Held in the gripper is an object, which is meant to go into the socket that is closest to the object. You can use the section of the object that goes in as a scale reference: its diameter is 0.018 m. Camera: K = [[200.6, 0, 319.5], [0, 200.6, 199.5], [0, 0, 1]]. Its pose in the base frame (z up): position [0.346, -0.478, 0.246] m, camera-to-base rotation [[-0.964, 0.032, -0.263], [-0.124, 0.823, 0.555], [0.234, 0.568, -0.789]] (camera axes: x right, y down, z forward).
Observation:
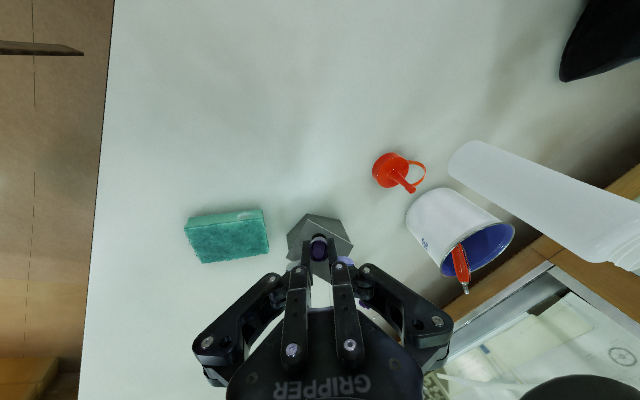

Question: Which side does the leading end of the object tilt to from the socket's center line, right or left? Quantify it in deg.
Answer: 0 degrees
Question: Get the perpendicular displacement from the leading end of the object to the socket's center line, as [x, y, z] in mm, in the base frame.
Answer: [2.0, 1.0, 0.1]
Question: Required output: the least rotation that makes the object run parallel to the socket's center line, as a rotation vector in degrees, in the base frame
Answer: [7, 1, -2]
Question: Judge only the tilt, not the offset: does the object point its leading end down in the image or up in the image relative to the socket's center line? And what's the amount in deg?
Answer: 7 degrees up
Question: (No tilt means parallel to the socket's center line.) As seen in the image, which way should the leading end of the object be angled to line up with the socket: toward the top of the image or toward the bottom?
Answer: bottom
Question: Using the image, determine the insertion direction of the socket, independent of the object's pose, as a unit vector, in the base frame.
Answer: [-0.29, 0.63, -0.72]
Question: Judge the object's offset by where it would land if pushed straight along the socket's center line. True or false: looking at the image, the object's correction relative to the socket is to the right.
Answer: False
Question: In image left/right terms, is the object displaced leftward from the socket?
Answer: No
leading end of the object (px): (319, 244)
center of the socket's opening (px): (318, 241)
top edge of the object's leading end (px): (319, 236)
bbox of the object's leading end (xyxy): [311, 236, 327, 252]
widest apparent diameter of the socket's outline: 17 px
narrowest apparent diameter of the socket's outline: 16 px
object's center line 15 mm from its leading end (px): (318, 248)
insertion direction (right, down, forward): [0.03, 0.10, 0.99]
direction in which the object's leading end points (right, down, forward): [0.04, -0.03, 1.00]
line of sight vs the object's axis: 15 degrees
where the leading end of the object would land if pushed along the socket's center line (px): (320, 240)
